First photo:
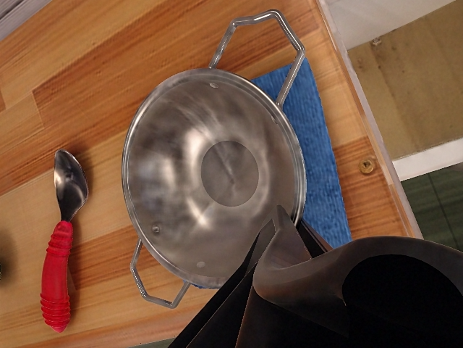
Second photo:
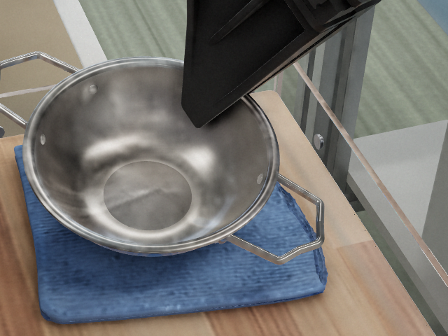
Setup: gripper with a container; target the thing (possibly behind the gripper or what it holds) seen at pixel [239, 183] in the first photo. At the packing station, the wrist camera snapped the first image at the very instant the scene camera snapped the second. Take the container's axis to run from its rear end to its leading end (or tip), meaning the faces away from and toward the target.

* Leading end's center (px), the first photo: (228, 173)
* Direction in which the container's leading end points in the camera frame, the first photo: [0.48, -0.11, 0.87]
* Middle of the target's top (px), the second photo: (163, 210)
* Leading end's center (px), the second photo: (147, 195)
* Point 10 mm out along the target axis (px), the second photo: (163, 192)
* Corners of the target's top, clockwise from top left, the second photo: (13, 142), (260, 116), (329, 286), (43, 326)
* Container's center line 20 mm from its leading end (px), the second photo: (150, 163)
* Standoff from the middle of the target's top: 10.3 mm
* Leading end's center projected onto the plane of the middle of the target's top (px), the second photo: (147, 214)
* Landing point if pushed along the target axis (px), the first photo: (235, 172)

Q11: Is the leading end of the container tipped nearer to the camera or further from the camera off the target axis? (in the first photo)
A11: Nearer

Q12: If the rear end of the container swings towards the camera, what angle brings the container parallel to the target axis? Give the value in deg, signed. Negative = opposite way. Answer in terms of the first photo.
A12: 9.3

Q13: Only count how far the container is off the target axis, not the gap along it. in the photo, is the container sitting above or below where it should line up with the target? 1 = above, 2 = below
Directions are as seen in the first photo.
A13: 1

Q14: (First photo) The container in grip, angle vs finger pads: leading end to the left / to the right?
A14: Right

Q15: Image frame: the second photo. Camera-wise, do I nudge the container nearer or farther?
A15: farther

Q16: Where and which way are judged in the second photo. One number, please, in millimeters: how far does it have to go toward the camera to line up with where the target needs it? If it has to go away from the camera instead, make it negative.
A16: -2.6 mm

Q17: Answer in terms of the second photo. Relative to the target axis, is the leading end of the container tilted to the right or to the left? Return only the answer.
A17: Left

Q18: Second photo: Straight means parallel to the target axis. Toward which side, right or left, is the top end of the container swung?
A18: right
